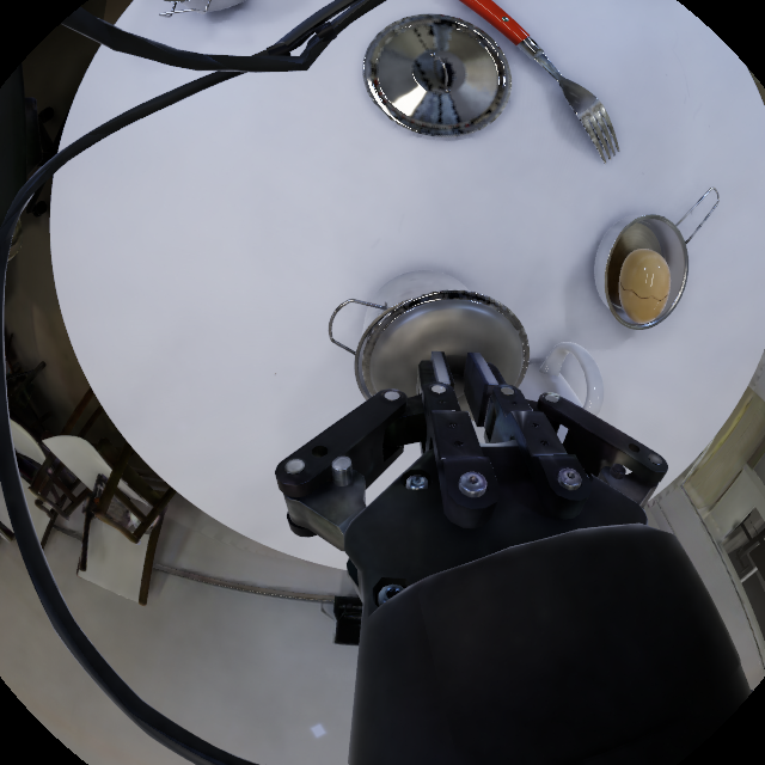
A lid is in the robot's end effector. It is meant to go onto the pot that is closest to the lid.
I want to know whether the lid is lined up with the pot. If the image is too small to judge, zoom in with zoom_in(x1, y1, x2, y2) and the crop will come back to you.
zoom_in(330, 200, 690, 560)
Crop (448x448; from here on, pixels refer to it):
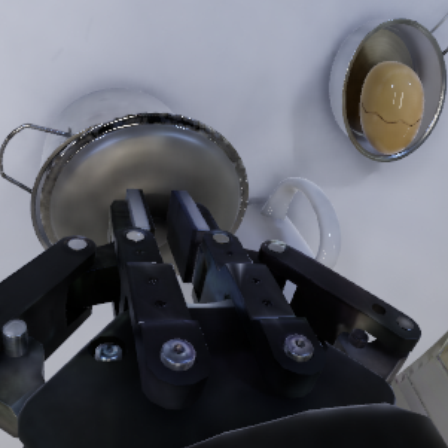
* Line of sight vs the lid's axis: 38.6 deg
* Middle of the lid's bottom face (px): (146, 209)
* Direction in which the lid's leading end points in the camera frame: [0.03, -0.64, 0.76]
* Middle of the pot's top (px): (127, 211)
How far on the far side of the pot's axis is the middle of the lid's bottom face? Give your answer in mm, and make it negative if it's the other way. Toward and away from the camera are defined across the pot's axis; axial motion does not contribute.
-6.7
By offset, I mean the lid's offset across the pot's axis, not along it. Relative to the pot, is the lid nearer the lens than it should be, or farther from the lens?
Nearer
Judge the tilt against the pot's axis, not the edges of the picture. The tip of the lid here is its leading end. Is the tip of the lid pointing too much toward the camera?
Yes
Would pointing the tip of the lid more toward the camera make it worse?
Yes
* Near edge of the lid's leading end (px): (123, 115)
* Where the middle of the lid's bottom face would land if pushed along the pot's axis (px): (142, 195)
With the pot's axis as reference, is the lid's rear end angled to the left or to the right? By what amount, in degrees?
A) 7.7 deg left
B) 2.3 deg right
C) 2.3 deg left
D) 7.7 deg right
C
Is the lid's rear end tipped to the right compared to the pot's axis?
No
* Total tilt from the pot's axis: 6.6 deg
